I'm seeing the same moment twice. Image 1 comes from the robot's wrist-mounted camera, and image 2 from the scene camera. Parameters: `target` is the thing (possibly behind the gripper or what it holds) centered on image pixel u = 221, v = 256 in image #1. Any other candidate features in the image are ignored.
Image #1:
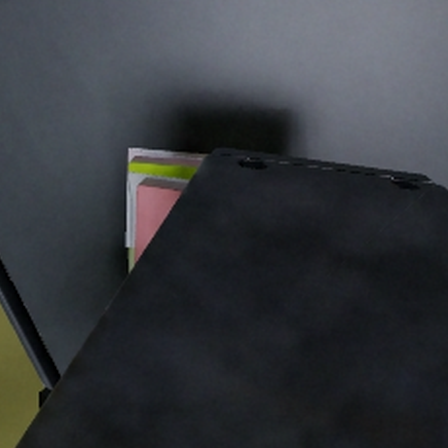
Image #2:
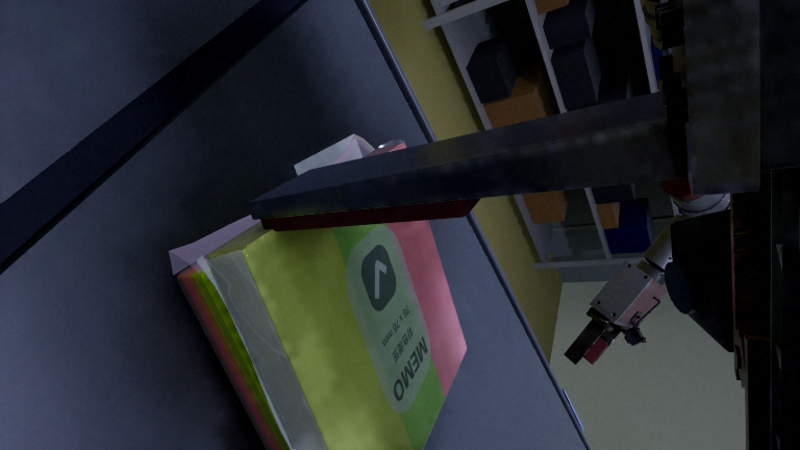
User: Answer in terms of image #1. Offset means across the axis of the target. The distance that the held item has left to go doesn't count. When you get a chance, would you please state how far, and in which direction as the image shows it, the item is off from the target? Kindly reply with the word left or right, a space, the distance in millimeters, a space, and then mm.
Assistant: right 6 mm
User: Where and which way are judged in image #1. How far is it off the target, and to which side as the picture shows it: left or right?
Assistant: 6 mm to the right
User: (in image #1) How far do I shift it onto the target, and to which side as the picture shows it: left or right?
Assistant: 6 mm to the left
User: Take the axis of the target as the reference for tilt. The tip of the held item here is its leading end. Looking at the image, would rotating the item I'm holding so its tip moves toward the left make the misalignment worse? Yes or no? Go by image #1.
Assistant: No
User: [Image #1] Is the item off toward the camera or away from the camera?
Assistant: away from the camera
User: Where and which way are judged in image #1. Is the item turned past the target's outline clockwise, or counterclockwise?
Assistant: clockwise
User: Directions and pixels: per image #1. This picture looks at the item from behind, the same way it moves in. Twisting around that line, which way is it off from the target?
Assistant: Clockwise.
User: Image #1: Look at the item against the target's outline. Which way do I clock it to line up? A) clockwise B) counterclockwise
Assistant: B
